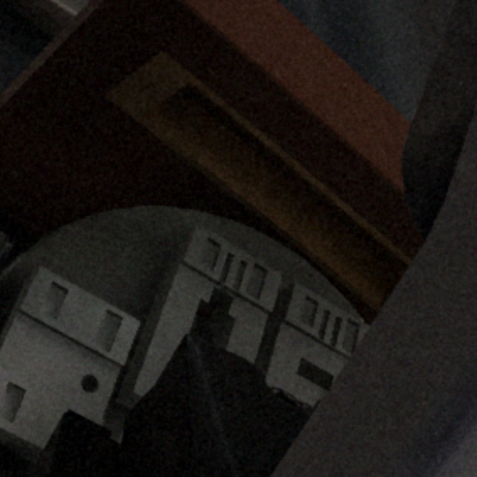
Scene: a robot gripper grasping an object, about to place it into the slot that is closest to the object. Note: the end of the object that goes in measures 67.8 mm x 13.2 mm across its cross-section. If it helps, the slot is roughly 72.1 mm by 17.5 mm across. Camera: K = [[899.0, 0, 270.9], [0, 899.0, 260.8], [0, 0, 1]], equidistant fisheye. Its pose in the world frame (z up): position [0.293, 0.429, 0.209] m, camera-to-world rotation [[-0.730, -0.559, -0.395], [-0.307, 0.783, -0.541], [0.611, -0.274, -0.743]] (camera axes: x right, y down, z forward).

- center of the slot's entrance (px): x=294, y=205
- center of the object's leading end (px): x=265, y=253
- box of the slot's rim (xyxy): [141, 80, 435, 307]
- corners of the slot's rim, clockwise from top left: x=141, y=116, x=188, y=80, x=435, y=289, x=380, y=307
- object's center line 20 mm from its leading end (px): x=242, y=328
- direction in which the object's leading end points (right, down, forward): [0.24, -0.79, 0.57]
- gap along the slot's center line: 4 mm
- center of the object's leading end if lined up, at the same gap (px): x=288, y=220
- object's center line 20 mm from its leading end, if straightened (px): x=235, y=327
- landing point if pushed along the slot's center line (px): x=271, y=238
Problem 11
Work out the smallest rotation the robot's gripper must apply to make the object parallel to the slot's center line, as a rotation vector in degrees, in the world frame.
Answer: [-3, 0, -2]
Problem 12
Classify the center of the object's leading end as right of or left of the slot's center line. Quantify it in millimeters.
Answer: left, 2 mm
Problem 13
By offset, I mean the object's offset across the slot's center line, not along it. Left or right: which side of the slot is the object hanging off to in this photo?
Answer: left
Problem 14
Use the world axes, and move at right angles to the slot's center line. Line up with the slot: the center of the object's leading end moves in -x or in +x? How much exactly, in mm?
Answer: +x, 5 mm
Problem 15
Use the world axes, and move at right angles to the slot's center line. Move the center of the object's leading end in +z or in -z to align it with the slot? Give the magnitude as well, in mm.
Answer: +z, 14 mm
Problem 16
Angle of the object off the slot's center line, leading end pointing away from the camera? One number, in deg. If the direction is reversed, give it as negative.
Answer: 2.0
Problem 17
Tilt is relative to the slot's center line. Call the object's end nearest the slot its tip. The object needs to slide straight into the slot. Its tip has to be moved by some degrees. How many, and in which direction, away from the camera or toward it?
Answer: 2.0 degrees, toward the camera.
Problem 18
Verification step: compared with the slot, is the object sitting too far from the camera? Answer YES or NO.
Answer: YES
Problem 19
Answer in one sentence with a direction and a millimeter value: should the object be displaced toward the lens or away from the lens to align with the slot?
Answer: It should be displaced 15 mm toward the lens.
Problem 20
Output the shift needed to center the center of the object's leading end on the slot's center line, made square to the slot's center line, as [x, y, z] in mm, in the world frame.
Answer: [5.0, 0.0, 14.0]
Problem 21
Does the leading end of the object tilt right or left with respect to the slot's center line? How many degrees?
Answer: left, 3.7°
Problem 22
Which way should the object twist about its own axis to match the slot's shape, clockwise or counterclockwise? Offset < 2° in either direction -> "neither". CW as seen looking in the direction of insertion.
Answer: clockwise
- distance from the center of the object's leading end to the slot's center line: 15 mm
